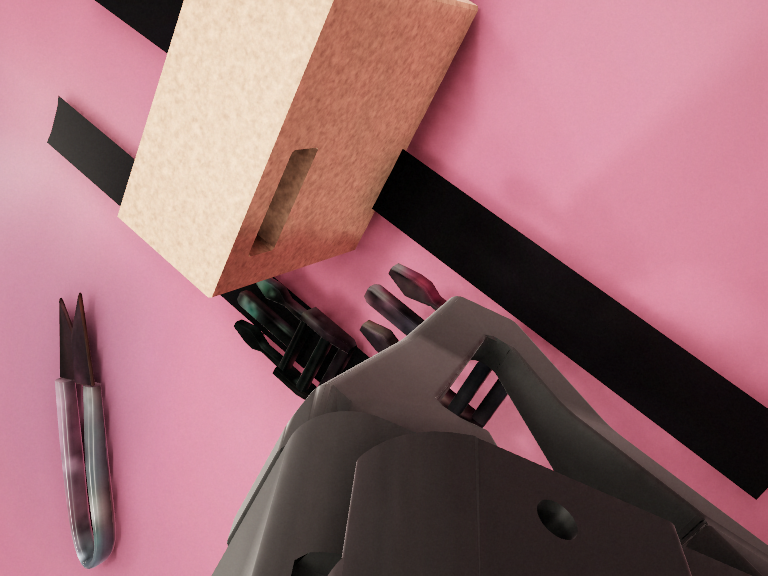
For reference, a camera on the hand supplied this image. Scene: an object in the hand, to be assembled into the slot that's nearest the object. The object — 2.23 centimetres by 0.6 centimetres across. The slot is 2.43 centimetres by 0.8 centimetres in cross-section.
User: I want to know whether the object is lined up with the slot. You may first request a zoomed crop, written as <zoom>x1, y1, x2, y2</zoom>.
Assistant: <zoom>180, 110, 610, 540</zoom>
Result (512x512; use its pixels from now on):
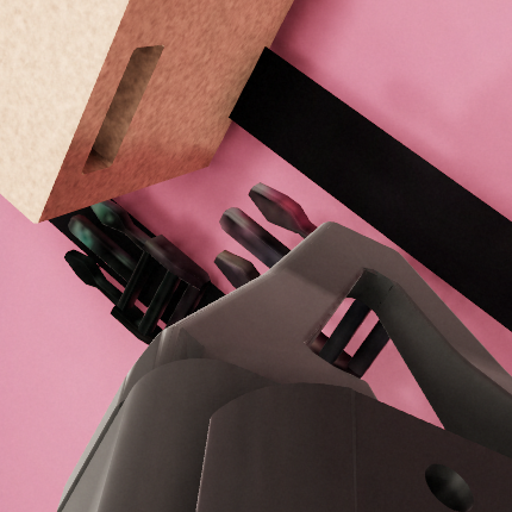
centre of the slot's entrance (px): x=122, y=111
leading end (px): x=225, y=214
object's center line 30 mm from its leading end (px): x=357, y=322
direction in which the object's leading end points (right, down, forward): [-0.75, -0.60, 0.28]
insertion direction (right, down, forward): [-0.75, -0.60, 0.30]
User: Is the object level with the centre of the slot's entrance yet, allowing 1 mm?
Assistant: no
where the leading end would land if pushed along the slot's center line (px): x=152, y=155
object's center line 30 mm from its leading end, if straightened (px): x=358, y=321
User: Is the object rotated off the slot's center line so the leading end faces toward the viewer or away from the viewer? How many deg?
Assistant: toward, 1°
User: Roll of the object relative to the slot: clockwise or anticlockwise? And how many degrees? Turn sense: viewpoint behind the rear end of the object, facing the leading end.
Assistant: anticlockwise, 7°
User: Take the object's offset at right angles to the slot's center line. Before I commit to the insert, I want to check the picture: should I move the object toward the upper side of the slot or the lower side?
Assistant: Move it toward the upper side in the picture.
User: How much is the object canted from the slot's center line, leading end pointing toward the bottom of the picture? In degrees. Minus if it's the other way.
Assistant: 0
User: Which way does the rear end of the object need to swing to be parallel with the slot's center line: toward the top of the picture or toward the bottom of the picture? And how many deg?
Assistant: 0°
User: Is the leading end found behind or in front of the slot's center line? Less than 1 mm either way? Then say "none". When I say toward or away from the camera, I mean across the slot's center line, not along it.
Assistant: behind
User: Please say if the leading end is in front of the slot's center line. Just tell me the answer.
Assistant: no
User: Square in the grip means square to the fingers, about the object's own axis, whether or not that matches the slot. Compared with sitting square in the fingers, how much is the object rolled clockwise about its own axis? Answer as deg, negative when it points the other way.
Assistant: -7
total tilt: 1°
